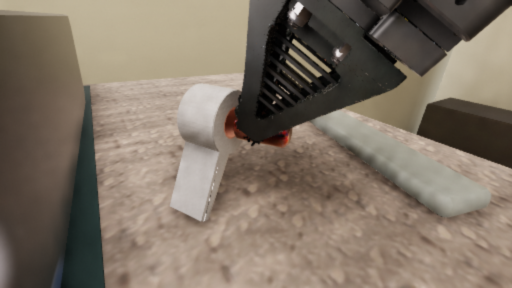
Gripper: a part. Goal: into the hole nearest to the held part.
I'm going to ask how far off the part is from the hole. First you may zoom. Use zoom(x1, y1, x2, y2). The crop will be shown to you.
zoom(220, 80, 330, 190)
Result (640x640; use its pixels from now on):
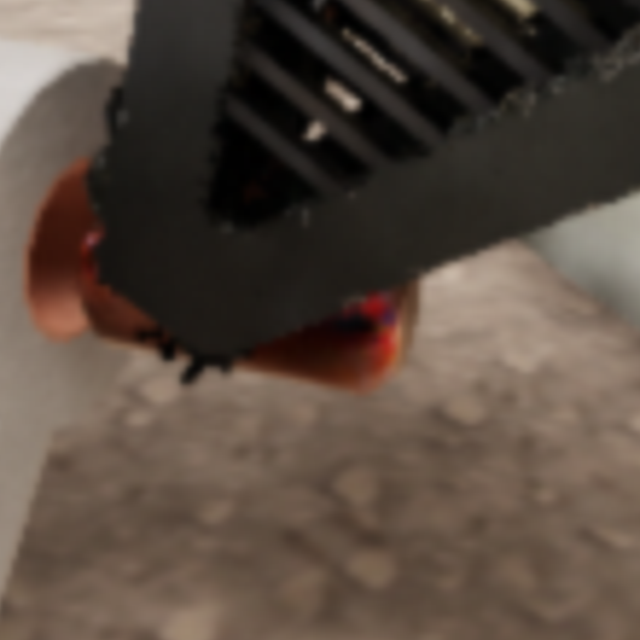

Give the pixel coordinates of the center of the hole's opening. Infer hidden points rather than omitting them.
(79, 250)

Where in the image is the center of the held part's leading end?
(100, 266)

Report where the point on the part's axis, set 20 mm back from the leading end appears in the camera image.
(281, 302)

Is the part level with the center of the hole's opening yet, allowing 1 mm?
yes

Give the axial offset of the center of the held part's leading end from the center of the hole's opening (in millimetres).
1

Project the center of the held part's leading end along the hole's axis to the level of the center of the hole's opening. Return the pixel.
(93, 264)

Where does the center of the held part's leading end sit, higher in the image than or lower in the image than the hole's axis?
lower

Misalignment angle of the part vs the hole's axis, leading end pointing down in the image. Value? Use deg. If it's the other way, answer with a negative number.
3

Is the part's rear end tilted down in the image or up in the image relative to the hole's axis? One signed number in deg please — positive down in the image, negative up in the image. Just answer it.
-3

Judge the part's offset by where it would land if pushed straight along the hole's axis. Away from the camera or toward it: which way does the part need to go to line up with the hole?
toward

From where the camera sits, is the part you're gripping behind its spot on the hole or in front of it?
Behind

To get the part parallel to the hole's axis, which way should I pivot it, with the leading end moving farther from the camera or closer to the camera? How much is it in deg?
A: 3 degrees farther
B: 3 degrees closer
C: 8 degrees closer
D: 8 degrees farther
D

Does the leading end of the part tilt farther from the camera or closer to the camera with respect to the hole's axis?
closer
